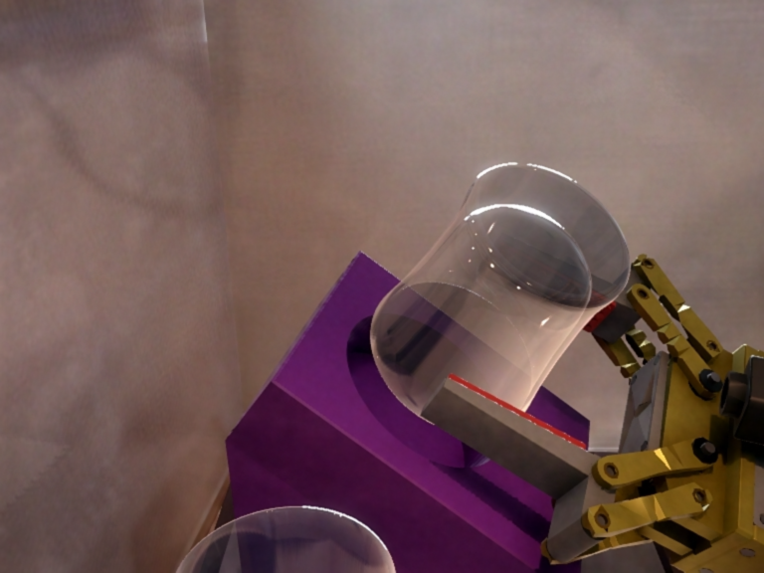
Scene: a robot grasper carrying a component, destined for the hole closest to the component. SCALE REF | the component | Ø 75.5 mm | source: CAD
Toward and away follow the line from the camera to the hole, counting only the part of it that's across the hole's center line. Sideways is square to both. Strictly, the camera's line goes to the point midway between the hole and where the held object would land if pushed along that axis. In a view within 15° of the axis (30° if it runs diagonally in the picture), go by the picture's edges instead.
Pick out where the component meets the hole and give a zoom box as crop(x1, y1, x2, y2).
crop(300, 140, 670, 510)
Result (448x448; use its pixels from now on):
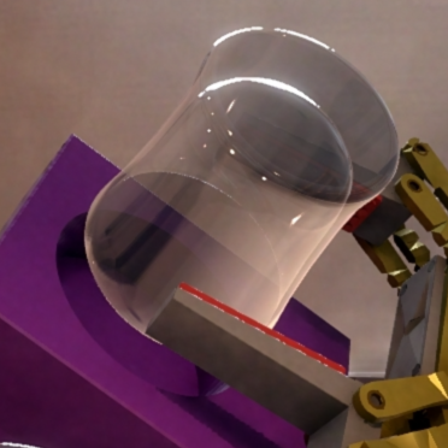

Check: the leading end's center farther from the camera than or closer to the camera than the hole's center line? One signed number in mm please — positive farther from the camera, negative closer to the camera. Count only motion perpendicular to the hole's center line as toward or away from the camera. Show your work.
Leading end at (186, 257), hole at (153, 297)
Gap along the axis ≈ 19.2 mm
Pushed straight in, it lands at (155, 290)
Its miss has a component of 6.0 px farther from the camera
Scale that way ≈ 1.6 px/mm
Offset = 6.0 / 1.6 = 3.8 mm
=> 3.8

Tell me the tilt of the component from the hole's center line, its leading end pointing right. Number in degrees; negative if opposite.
4

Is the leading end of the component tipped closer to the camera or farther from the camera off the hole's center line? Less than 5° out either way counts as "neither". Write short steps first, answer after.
If it were straight, the component would be seen about 58° from end-on
It's seen about 40° from end-on
Its back end leans 58 - 40 = 18° closer to the camera, so its leading end points farther from the camera
=> farther
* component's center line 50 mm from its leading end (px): (250, 174)
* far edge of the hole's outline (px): (194, 253)
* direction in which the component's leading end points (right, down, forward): [-0.33, 0.58, 0.75]
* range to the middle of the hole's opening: 33.8 cm
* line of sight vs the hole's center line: 55°
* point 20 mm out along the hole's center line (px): (186, 262)
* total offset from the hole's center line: 4.0 mm
